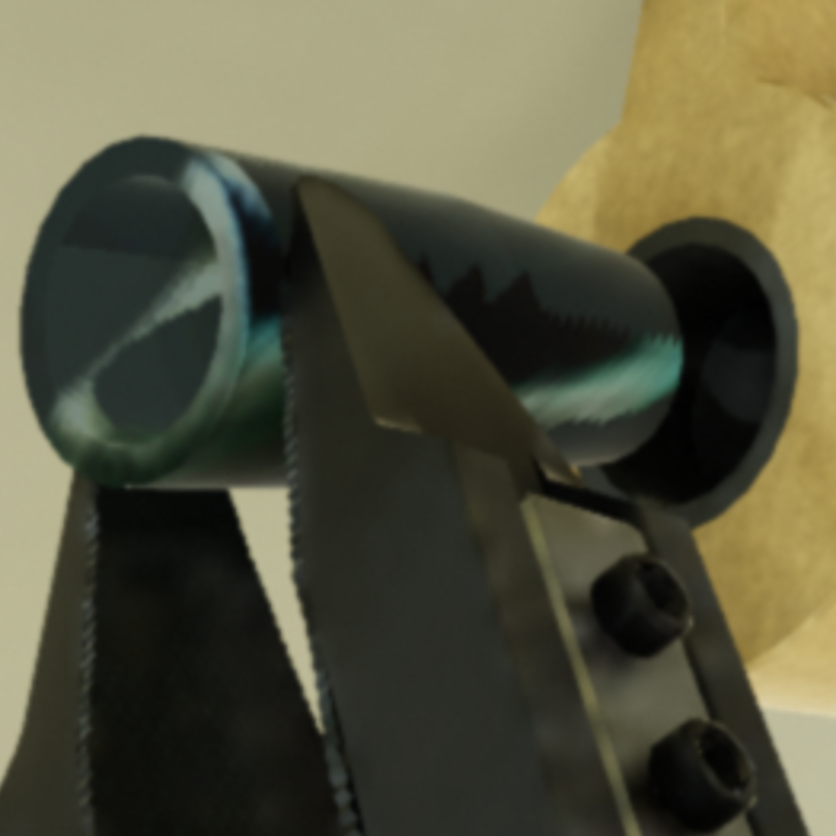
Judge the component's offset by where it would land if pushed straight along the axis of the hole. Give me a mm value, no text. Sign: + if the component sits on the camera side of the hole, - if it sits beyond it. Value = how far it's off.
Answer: -2.4

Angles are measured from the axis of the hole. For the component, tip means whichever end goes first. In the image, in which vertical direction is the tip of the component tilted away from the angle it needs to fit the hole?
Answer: Up

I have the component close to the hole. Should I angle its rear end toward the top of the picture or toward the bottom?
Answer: Top

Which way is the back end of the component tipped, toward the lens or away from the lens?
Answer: Toward the lens

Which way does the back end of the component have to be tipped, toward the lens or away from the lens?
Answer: Away from the lens
